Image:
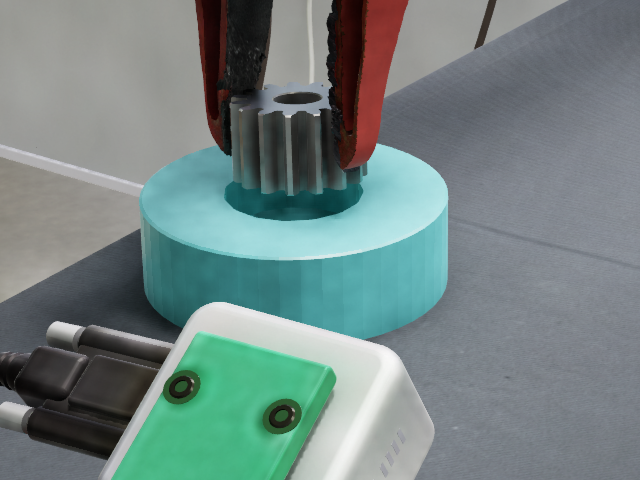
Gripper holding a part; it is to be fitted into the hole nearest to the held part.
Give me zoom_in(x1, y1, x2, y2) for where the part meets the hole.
zoom_in(170, 40, 420, 290)
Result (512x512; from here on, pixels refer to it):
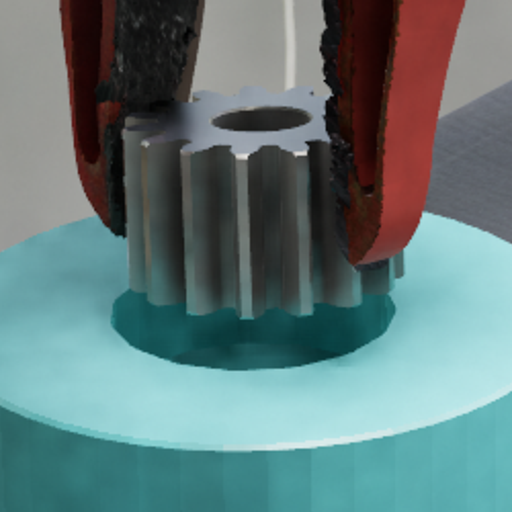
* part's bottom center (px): (266, 278)
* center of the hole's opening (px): (252, 311)
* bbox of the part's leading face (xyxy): [130, 240, 404, 319]
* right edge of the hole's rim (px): (396, 307)
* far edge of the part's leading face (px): (265, 240)
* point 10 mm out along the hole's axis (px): (251, 251)
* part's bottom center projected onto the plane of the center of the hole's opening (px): (267, 316)
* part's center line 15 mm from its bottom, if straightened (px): (264, 188)

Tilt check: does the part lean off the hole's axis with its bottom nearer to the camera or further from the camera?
nearer

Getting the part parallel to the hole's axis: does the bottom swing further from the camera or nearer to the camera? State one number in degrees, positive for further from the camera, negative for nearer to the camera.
7

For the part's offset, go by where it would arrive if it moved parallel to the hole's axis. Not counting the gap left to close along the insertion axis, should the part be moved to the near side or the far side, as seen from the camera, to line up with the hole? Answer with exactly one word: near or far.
far

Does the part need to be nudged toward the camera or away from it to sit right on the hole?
Away from it

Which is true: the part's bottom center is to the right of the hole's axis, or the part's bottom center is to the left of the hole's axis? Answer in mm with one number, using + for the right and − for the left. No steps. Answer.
2

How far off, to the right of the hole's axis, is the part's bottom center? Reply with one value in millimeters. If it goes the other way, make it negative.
2

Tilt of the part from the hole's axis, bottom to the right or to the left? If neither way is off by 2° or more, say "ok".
ok
